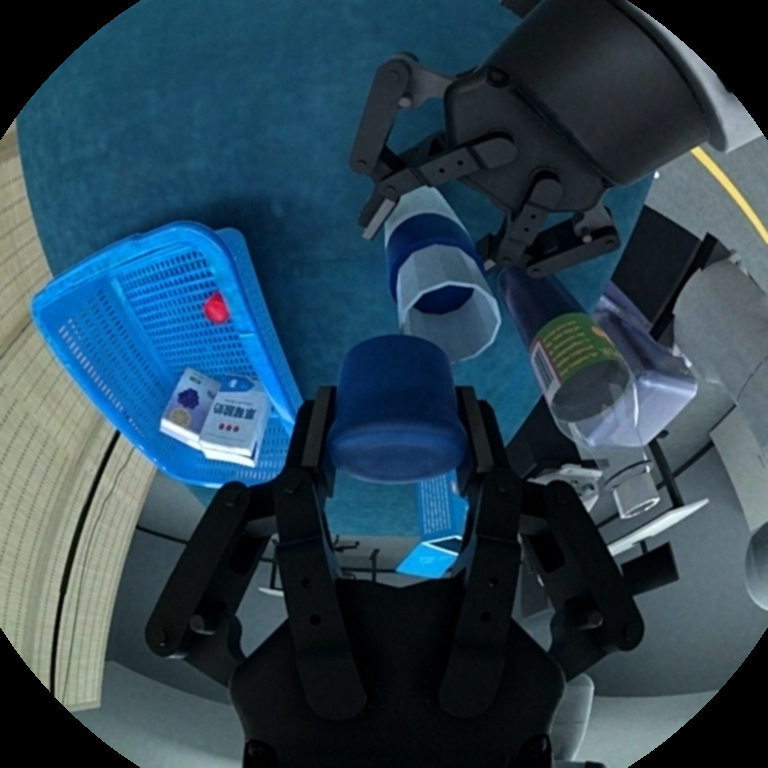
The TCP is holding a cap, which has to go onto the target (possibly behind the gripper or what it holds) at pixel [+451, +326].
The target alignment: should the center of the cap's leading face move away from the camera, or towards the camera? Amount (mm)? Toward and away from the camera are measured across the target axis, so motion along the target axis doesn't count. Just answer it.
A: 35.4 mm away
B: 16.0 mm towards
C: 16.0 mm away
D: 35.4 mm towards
B
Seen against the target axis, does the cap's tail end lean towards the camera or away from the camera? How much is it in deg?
Away, 6°
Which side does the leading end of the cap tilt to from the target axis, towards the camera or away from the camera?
Towards
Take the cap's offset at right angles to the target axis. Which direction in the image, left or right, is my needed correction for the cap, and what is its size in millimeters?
Right, 24.3 mm
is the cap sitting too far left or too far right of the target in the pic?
too far left
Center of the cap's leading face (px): (395, 374)
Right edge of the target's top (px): (501, 320)
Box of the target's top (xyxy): [399, 280, 501, 364]
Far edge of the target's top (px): (453, 364)
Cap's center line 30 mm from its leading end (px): (396, 441)
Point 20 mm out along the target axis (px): (460, 362)
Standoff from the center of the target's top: 5.8 mm
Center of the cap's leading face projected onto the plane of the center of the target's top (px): (395, 365)
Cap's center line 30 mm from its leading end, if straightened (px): (397, 437)
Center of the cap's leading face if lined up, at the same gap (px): (453, 336)
